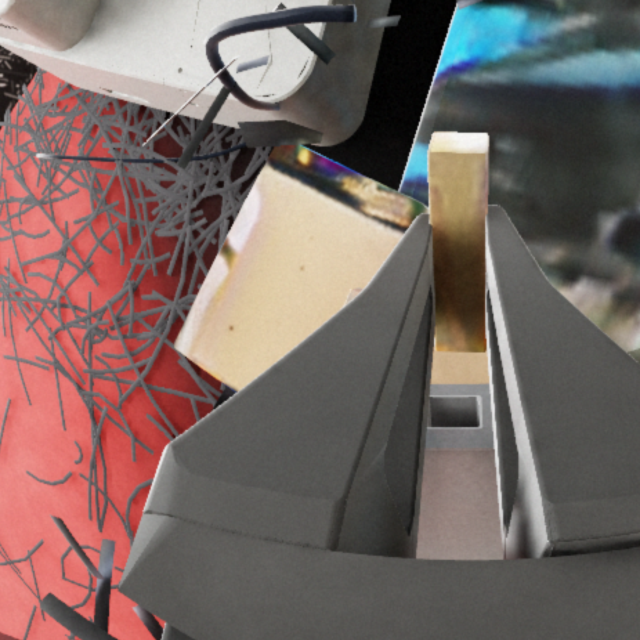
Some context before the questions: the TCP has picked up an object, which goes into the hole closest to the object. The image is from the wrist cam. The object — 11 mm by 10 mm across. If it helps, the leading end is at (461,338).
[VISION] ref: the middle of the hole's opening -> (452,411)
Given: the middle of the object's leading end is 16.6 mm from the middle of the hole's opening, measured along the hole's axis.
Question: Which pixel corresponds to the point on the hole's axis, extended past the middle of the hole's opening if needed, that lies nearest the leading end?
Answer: (450,356)
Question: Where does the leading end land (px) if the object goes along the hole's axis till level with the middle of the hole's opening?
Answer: (463,393)
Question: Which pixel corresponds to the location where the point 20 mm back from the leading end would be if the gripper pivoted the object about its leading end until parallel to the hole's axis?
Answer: (459,262)
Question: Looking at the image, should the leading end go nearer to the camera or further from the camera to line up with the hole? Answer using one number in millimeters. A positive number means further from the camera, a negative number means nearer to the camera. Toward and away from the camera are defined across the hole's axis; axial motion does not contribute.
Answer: -7
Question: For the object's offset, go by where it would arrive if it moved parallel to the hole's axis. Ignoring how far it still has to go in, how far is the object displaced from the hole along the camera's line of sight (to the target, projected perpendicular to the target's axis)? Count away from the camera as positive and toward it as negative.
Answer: +7 mm
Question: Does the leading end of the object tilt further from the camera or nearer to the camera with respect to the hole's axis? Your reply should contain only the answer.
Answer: Further
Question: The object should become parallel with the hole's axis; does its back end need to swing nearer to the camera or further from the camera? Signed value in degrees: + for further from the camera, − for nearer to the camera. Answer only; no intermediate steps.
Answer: 6
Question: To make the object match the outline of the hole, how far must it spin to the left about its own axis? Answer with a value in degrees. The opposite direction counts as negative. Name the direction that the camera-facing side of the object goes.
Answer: -2
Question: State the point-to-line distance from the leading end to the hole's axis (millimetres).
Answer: 7
